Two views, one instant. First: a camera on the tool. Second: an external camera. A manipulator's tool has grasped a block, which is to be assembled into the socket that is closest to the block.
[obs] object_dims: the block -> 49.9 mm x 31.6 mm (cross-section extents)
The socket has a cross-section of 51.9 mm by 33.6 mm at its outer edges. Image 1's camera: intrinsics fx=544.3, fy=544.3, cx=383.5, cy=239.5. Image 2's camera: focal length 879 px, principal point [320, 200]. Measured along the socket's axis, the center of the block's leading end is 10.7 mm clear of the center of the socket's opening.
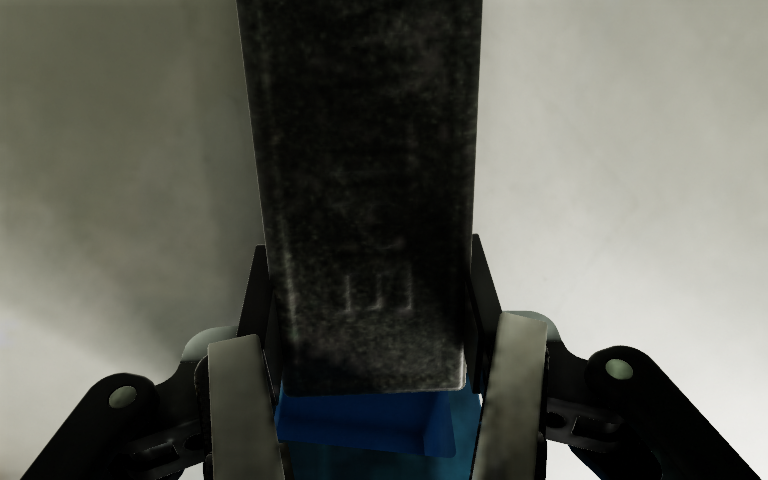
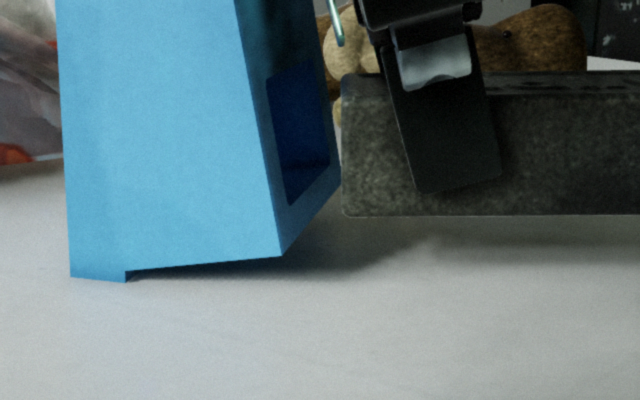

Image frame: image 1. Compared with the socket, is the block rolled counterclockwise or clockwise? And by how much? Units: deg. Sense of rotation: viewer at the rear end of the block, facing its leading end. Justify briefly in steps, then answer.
Across its leading end, its midline runs from [290, 366] to [456, 359]
Matched to the socket, that would run from [290, 365] to [456, 359]
So it's rolled about 1° counterclockwise
So: Counterclockwise, 1°
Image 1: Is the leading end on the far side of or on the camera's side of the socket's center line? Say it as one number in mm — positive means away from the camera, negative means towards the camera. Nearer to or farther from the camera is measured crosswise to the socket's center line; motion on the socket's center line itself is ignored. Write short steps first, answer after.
Image 1: leading end at [373, 362], socket at [366, 400]
Image 2: leading end at [340, 140], socket at [301, 126]
Let g be the gap along the axis, d the offset away from image 1's camera, and s the offset to the right in image 1
s ≈ -0.6 mm
In image 1 it looks 11.0 mm out along the axis: 0.66 g + 0.75 d = 11.0
In image 2 it looks 10.4 mm out along the axis: 0.96 g - 0.01 d - 0.27 s = 10.4
Solving: g = 10.7 mm, d = 5.2 mm
So: +5.2
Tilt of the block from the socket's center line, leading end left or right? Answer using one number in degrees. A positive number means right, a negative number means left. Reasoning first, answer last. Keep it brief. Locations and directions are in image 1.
Leading end at [373, 362]
50 mm back along its center line: [368, 204]
If it were straight, that would be at [408, 219]
The difference has a component of 44.4 px left
At about 3.93 px/mm, that's 44.4 / 3.93 = 11.3 mm
Its rear end leans asin(11.3 / 50) = 13° that way, so its leading end points right
So: +13
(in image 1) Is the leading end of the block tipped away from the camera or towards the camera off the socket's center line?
Towards
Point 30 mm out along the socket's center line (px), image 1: [385, 325]
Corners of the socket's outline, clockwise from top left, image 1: [287, 349], [444, 369], [457, 459], [270, 438]
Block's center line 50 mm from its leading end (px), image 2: [520, 138]
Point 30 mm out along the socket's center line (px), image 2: [406, 112]
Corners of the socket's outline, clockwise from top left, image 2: [264, 79], [312, 57], [330, 163], [288, 208]
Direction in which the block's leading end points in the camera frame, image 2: [-1.00, 0.01, 0.03]
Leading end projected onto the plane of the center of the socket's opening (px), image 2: [304, 144]
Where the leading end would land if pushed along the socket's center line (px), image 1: [367, 387]
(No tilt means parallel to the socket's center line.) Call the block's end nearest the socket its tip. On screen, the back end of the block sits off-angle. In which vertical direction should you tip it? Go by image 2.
Up
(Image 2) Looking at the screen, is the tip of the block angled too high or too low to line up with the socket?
Too high
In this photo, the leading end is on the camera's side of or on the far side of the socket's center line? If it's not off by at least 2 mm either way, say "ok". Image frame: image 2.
ok
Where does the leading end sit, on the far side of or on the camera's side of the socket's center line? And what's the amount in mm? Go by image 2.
Far side, 0.5 mm
